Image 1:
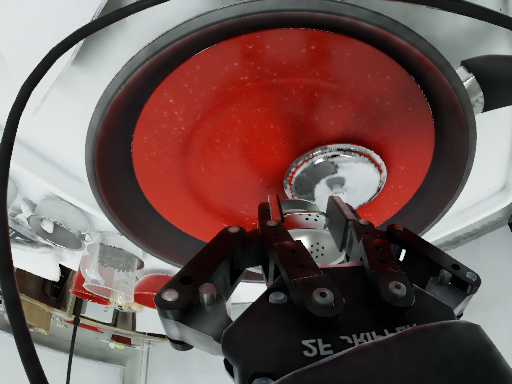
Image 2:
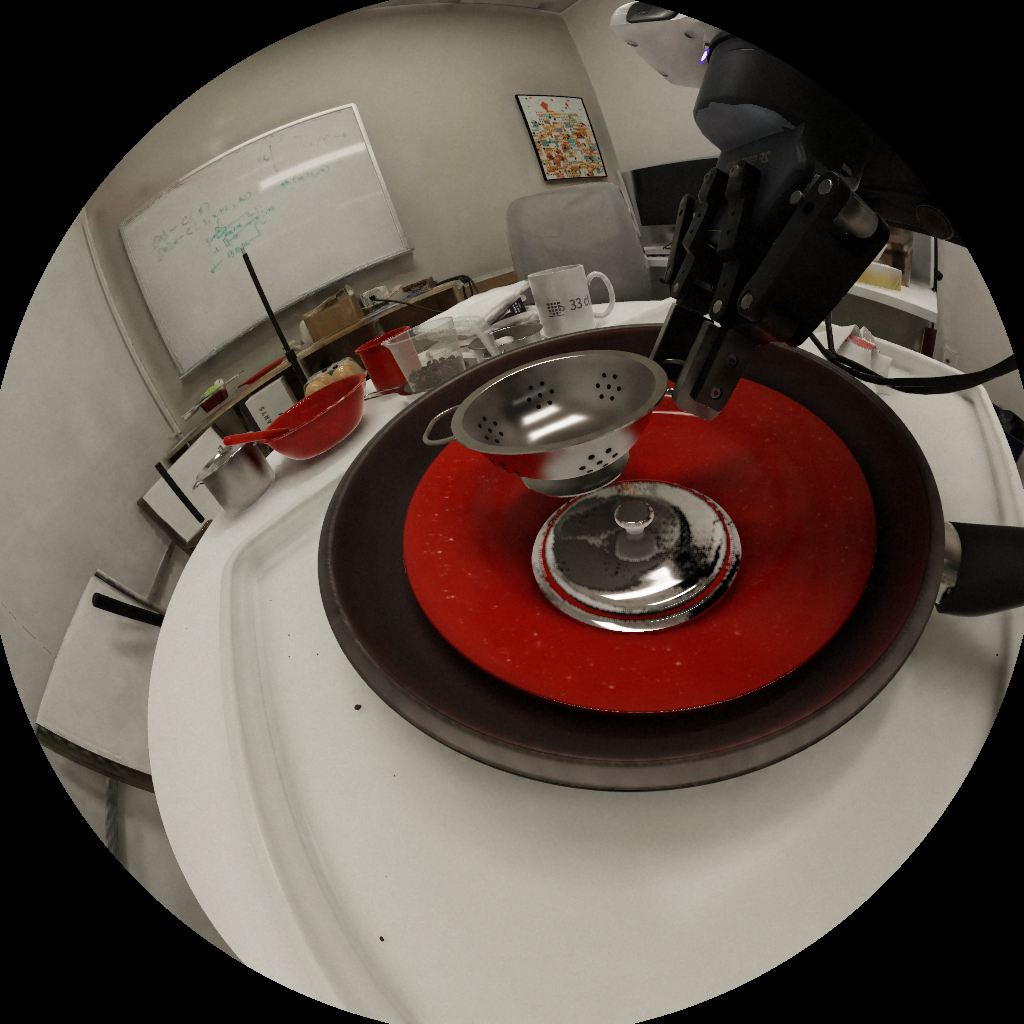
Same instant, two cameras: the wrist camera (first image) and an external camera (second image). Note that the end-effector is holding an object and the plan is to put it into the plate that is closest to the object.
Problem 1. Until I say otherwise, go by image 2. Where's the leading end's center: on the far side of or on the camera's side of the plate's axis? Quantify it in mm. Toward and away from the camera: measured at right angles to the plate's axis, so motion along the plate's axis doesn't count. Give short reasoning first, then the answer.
Image 2: leading end at [574, 460], plate at [636, 456]
Image 1: leading end at [289, 216], plate at [288, 187]
Let g be the gap along the axis, d the offset away from image 2's camera, and s the offset to the right in image 2
s ≈ -32.5 mm
In image 2 it looks 0.2 mm out along the axis: 0.82 g + 0.57 d + 0.06 s = 0.2
In image 1 it looks -1.6 mm across the axis (right is positive): -0.97 d + 0.23 s = -1.6
Solving: g = 6.8 mm, d = -6.1 mm
=> Camera's side, 6.1 mm
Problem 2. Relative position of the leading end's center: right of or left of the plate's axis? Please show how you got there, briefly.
Leading end at [574, 460], plate at [636, 456]
Gap along the axis ≈ 6.7 mm
Pushed straight in, it lands at [576, 471]
Its miss has a component of 61.8 px left
Scale that way ≈ 1.9 px/mm
Offset = 61.8 / 1.9 = 32.5 mm
=> Left
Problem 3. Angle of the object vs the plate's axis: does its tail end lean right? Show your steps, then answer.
Leading end at [574, 460]
30 mm back along its center line: [560, 409]
If it were straight, that would be at [562, 408]
The difference has a component of 2.3 px left
At about 2.14 px/mm, that's 2.3 / 2.14 = 1.1 mm
Its tail end leans asin(1.1 / 30) = 2° that way, so its leading end points right
=> No
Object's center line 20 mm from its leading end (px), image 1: [291, 235]
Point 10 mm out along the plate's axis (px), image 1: [289, 197]
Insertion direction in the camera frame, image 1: [0.00, -0.78, 0.62]
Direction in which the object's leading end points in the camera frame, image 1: [0.00, -0.80, 0.59]
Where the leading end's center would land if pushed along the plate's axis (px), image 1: [289, 210]
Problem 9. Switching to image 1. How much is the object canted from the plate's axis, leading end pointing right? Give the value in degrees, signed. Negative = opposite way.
1
